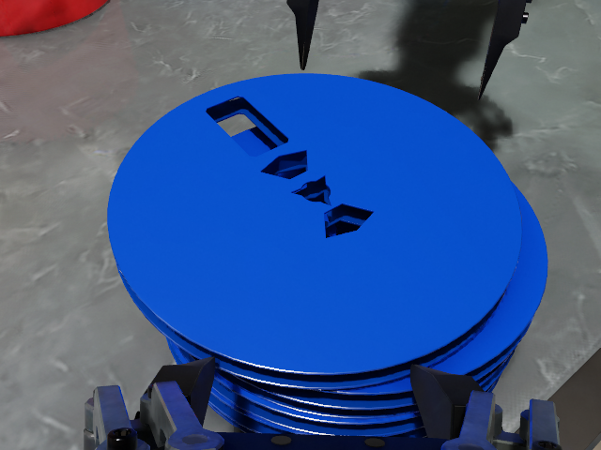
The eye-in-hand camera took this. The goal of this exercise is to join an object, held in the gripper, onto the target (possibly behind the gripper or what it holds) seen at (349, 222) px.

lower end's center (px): (314, 209)
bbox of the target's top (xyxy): [153, 113, 548, 394]
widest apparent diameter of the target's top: 396 px
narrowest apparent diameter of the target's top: 278 px
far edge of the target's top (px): (353, 113)
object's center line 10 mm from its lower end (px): (315, 193)
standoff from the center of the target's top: 9 mm
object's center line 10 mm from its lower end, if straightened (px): (315, 192)
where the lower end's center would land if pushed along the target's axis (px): (313, 223)

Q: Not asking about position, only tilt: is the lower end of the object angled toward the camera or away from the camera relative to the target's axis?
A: away

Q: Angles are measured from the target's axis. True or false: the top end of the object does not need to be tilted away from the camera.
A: False

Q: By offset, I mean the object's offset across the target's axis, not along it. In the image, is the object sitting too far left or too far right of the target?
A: Left

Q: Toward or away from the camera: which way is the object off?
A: Toward the camera

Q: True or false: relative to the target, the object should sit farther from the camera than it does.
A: True
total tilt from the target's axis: 4 deg
